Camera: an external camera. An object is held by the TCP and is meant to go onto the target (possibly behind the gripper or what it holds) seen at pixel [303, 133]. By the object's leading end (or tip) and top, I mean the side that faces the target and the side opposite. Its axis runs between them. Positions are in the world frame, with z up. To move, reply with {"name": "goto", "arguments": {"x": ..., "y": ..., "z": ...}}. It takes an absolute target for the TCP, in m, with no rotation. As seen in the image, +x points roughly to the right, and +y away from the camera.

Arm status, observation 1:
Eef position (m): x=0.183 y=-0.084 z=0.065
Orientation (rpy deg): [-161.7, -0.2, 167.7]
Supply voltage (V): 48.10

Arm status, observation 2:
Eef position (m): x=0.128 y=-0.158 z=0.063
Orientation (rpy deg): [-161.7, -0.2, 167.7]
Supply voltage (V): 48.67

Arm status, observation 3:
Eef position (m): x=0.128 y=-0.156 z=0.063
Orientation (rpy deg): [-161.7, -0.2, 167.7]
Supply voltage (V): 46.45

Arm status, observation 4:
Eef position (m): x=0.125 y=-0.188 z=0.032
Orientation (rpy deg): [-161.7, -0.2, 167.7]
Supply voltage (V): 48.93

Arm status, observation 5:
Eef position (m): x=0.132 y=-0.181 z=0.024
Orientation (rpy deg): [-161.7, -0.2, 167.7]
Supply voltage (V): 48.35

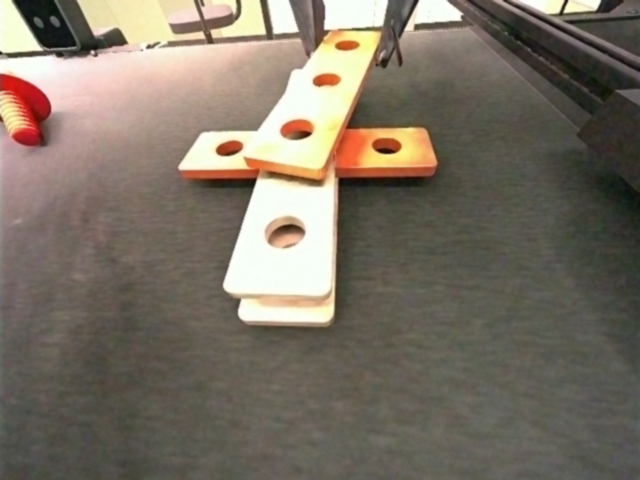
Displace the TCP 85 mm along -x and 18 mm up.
{"name": "goto", "arguments": {"x": 0.047, "y": -0.181, "z": 0.042}}

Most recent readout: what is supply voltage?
48.35 V

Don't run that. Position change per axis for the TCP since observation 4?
x=0.007 y=0.007 z=-0.008
